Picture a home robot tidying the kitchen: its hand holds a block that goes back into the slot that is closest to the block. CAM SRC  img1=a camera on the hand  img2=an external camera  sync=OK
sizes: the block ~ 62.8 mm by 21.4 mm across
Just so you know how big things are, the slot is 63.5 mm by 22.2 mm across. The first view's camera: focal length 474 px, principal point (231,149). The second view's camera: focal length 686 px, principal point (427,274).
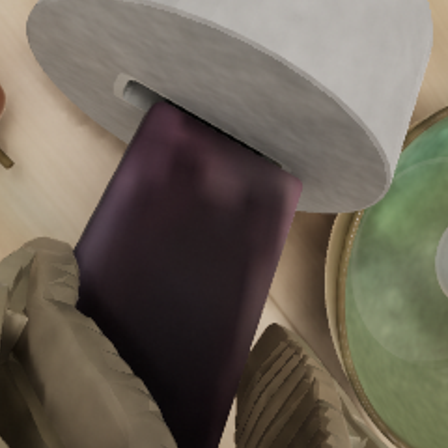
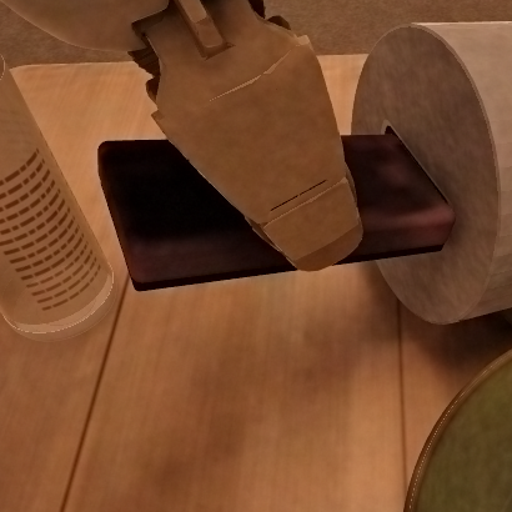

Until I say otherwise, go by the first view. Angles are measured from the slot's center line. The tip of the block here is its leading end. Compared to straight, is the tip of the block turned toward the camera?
No
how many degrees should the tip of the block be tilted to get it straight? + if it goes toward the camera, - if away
+4.9°
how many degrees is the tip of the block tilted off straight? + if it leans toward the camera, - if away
-4.9°
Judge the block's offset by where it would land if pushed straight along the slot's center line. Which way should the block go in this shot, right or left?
It should go left.
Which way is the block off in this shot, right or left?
It's off to the right.
